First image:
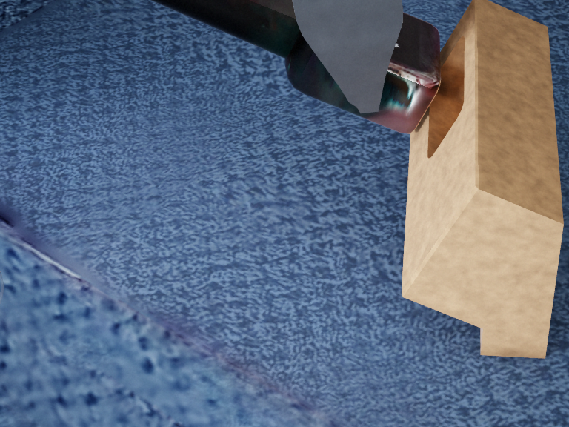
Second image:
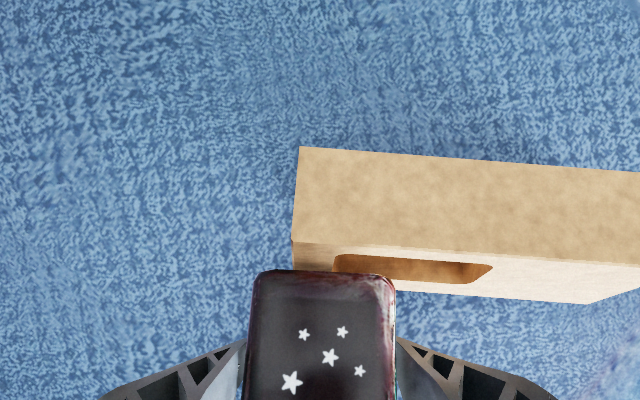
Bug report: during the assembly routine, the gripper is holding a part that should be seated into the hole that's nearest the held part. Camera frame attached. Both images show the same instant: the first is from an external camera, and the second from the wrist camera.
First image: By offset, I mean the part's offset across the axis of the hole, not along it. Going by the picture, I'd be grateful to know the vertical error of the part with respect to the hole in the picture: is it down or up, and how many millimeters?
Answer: Up, 1.4 mm
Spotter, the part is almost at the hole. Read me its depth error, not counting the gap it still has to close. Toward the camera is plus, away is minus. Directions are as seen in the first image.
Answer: -21.5 mm
